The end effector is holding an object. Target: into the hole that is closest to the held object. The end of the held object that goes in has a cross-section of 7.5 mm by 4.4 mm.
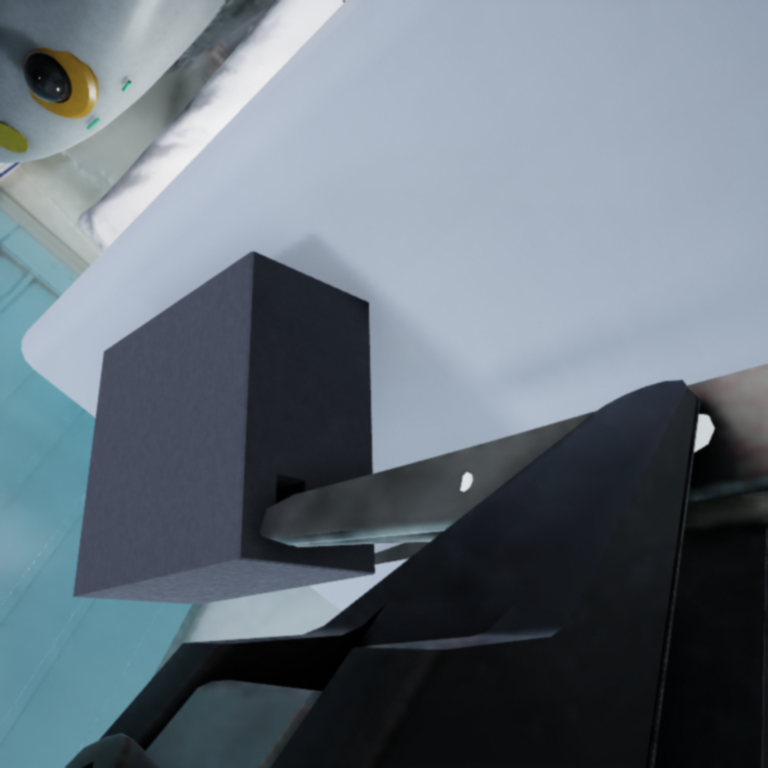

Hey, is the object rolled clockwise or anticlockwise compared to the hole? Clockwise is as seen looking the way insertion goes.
Clockwise
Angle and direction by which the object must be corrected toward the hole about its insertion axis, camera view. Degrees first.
13° counterclockwise
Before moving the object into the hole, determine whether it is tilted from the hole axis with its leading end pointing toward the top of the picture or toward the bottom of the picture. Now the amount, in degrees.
Up, 3°
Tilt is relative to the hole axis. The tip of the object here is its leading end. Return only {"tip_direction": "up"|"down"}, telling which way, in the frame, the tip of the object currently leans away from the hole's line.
{"tip_direction": "up"}
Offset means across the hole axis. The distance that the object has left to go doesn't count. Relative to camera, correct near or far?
Far
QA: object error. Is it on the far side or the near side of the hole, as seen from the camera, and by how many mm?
Near side, 5.8 mm
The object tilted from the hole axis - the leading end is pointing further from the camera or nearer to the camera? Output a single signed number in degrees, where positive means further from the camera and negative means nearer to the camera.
+8
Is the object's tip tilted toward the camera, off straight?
No.
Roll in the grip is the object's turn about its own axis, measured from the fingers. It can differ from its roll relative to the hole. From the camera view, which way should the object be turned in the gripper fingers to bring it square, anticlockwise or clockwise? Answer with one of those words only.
clockwise
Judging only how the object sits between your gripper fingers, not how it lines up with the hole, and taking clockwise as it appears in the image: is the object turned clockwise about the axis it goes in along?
No
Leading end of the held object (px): [270, 525]
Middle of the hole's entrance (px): [290, 505]
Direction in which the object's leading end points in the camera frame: [-0.62, 0.22, 0.75]
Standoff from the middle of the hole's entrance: 0.17 cm
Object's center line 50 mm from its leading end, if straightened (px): [591, 439]
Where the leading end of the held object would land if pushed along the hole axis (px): [263, 527]
